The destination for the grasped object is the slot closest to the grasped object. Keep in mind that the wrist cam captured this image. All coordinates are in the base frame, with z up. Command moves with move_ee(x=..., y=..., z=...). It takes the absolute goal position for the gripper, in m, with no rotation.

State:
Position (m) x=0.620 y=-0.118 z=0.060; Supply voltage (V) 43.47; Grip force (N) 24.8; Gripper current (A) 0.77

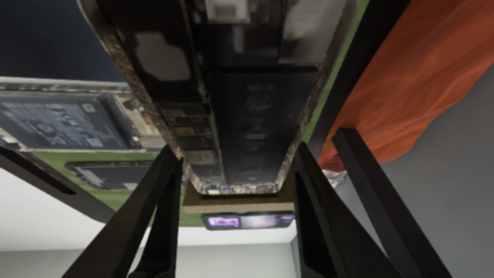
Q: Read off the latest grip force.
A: 24.8 N
